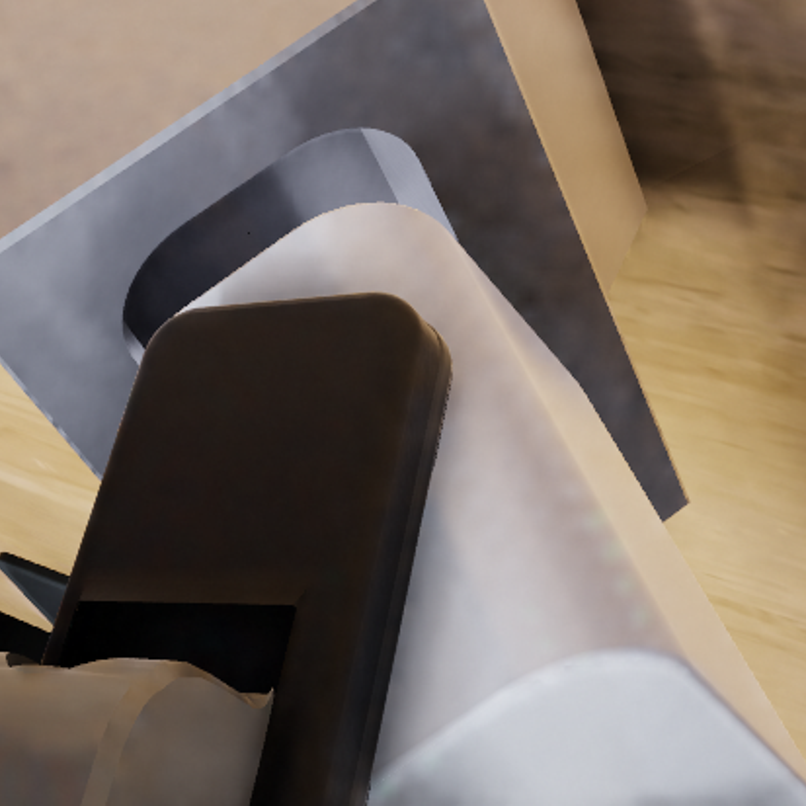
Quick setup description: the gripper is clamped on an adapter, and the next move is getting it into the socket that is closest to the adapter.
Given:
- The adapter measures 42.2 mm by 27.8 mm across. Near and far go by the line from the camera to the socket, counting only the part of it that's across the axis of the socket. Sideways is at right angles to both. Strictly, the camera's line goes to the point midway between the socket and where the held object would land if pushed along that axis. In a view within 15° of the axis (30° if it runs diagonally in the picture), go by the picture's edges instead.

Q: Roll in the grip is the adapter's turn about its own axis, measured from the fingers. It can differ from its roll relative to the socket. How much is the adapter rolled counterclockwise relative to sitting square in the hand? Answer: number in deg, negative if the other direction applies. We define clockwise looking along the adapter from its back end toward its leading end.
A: 1

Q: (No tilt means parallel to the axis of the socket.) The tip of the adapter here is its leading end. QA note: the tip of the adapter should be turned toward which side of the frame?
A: Left

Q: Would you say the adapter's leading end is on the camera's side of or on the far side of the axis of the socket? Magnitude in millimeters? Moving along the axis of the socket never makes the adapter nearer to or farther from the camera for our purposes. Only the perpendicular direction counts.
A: 4 mm to the camera's side

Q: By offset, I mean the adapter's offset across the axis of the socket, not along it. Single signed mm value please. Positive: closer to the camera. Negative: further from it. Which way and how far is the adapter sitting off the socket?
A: 4

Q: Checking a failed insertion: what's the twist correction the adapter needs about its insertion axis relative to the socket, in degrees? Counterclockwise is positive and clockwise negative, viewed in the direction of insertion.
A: -10°

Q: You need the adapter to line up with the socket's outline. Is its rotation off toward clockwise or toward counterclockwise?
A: It's off toward counterclockwise.

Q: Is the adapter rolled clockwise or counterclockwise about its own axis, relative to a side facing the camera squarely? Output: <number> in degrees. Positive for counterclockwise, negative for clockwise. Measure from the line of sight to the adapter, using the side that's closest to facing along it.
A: 15
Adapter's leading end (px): [376, 400]
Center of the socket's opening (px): [329, 341]
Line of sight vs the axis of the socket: 49 degrees
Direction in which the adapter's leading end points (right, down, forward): [-0.30, -0.54, 0.79]
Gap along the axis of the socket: 11 mm
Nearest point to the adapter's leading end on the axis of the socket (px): [390, 423]
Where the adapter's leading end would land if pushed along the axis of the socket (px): [315, 319]
